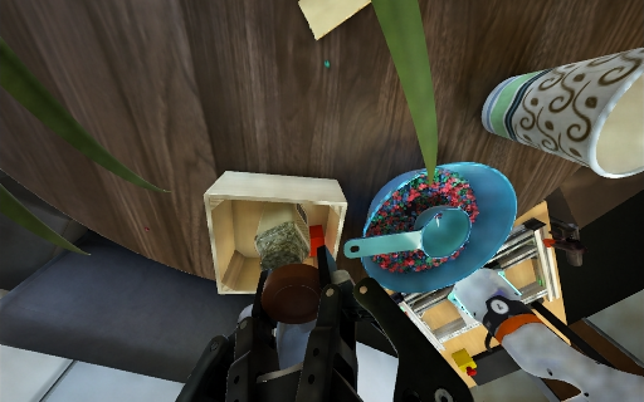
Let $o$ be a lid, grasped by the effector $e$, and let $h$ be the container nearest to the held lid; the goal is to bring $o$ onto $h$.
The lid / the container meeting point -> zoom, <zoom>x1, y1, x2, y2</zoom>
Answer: <zoom>250, 210, 380, 340</zoom>
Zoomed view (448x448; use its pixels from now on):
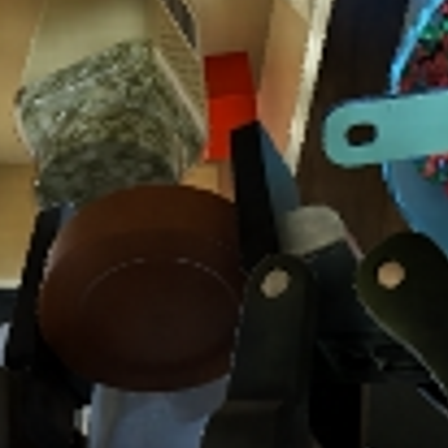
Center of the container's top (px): x=107, y=198
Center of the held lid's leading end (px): x=161, y=268
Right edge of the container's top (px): x=185, y=198
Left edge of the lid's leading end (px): x=46, y=266
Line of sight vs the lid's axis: 48°
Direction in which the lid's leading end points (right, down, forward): [-0.07, -0.41, 0.91]
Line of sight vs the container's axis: 45°
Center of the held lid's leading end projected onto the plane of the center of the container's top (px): x=161, y=170
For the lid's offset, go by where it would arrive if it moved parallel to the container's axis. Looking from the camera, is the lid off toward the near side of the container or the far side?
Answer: Near side
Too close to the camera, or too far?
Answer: Too close.
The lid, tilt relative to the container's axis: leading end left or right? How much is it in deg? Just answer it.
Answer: Right, 2°
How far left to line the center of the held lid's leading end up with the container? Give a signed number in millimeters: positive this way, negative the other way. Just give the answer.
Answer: 12
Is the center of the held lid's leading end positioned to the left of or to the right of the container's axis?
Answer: Right
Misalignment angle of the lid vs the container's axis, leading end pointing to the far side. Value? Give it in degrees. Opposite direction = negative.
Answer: 3
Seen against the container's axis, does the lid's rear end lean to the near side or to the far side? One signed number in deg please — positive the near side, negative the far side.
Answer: 3
